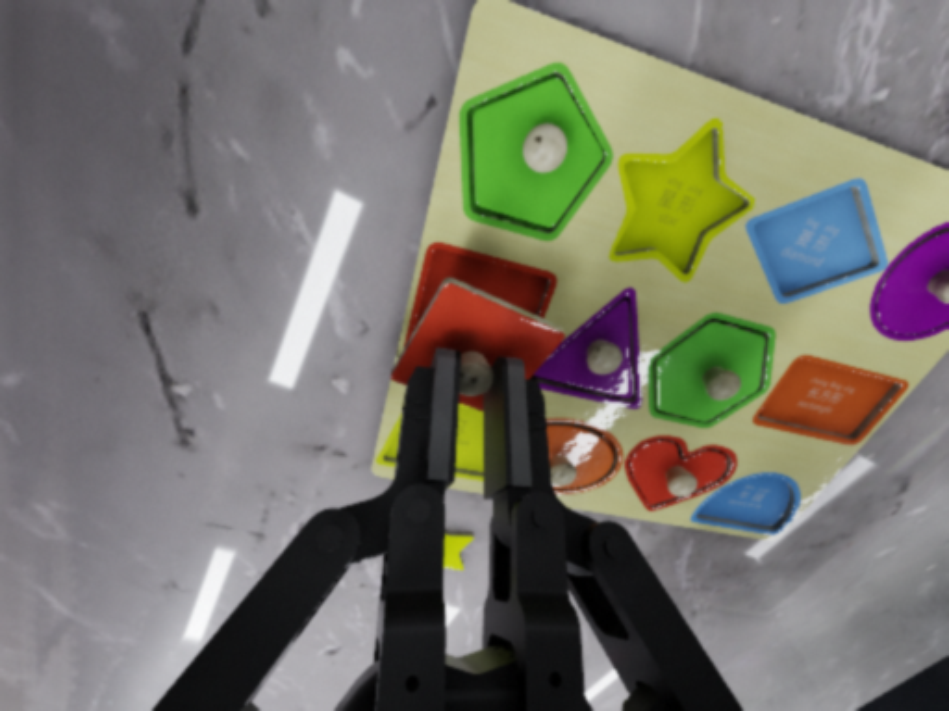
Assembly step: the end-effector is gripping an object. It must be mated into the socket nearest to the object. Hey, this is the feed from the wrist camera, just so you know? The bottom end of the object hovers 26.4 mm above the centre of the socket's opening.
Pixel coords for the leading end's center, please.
(474, 351)

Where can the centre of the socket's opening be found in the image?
(477, 319)

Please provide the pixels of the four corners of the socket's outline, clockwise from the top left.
(433, 246), (553, 278), (514, 380), (407, 356)

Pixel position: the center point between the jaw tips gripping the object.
(472, 387)

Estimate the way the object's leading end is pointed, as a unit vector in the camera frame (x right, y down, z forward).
[-0.06, -0.65, 0.76]

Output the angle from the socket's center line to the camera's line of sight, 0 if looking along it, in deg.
23 degrees

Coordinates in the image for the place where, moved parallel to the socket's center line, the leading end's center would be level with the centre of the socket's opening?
(470, 318)

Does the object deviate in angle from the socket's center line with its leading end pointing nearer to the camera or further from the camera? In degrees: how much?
Nearer, 13 degrees

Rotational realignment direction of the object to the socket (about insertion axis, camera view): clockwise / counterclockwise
counterclockwise

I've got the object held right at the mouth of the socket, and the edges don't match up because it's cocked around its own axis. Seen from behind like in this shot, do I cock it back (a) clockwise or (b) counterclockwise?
b

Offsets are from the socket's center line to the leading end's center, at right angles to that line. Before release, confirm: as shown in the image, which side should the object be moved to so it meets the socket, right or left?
Right

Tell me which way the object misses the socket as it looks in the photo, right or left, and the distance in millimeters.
Left, 2 millimeters

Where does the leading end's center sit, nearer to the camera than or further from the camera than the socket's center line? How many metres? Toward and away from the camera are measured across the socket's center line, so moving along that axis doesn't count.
0.000 m

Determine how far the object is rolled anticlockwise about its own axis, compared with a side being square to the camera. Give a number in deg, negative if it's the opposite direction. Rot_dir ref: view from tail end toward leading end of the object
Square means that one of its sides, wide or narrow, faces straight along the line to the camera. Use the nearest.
-34
